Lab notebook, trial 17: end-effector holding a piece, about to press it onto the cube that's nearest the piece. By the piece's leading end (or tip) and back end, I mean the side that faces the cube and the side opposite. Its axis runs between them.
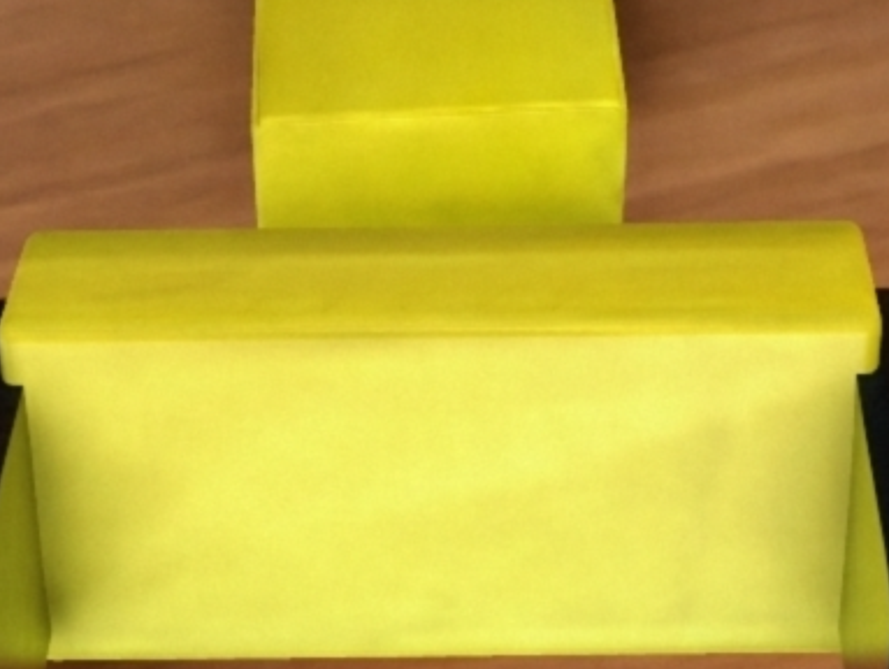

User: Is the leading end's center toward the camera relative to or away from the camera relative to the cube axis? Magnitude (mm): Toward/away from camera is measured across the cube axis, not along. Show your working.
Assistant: Leading end at [445, 390], cube at [440, 256]
Gap along the axis ≈ 15.5 mm
Pushed straight on, it lands at [438, 257]
Its miss has a component of 0.7 px away from the camera
Scale that way ≈ 9.71 px/mm
Offset = 0.7 / 9.71 = 0.1 mm
=> away, 0.1 mm
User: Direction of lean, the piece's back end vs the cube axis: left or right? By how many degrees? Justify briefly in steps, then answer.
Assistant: Leading end at [445, 390]
10 mm back along its center line: [443, 462]
If it were straight, that would be at [451, 483]
The difference has a component of 6.2 px left
At about 13.85 px/mm, that's 6.2 / 13.85 = 0.4 mm
Its back end leans asin(0.4 / 10) = 2° that way, so its leading end points right
=> left, 2 degrees
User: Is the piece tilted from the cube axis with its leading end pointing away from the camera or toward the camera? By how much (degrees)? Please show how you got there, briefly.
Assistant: Leading end at [445, 390]
10 mm back along its center line: [443, 462]
If it were straight, that would be at [451, 483]
The difference has a component of 19.3 px toward the camera
At about 9.89 px/mm, that's 19.3 / 9.89 = 2.0 mm
Its back end leans asin(2.0 / 10) = 12° that way, so its leading end points away from the camera
=> away, 12 degrees
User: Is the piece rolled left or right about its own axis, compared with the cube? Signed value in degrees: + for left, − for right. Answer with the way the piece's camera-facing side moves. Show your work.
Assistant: Across its leading end, its midline runs from [45, 394] to [849, 385]
Matched to the cube, that would run from [46, 398] to [849, 382]
So it's rolled about 1° right
=> -1
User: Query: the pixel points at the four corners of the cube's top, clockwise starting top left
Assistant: [238, 117], [628, 98], [622, 383], [268, 400]
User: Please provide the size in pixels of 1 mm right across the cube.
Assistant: 12.6
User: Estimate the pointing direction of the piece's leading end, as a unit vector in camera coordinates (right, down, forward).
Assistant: [0.02, -0.54, 0.84]
